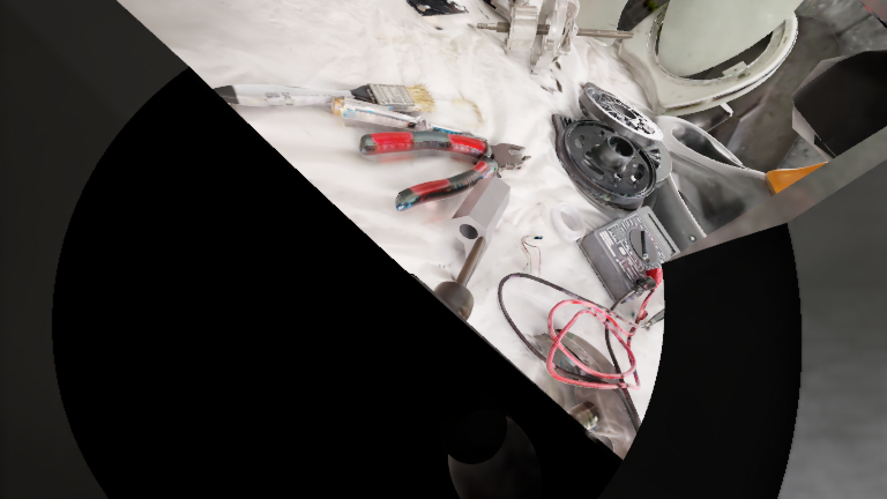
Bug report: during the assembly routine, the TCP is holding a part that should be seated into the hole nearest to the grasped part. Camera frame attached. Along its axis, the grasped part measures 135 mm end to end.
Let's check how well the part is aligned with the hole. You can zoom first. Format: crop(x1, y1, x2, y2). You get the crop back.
crop(440, 190, 560, 310)
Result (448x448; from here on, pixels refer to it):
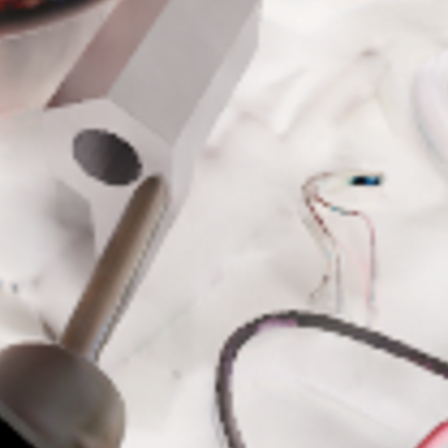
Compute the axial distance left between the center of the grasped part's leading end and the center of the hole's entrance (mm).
1.6 mm
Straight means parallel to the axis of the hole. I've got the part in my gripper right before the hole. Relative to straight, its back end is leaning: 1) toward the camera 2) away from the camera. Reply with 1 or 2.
1
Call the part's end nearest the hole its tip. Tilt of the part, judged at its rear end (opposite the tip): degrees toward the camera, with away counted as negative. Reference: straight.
9°
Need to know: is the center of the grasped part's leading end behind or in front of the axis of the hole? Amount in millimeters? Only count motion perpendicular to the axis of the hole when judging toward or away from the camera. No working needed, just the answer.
in front, 4.7 mm
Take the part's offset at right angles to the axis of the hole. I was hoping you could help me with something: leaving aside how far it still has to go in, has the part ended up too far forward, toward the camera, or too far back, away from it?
forward
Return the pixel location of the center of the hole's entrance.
[106, 158]
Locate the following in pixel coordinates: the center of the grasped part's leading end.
[162, 177]
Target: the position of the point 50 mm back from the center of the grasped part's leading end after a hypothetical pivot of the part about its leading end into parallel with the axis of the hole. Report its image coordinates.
[24, 414]
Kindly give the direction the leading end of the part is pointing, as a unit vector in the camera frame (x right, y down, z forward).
[0.38, -0.58, 0.73]
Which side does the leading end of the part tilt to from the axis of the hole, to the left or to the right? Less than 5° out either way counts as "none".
none
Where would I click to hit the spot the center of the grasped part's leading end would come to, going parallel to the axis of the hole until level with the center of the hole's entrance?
[165, 170]
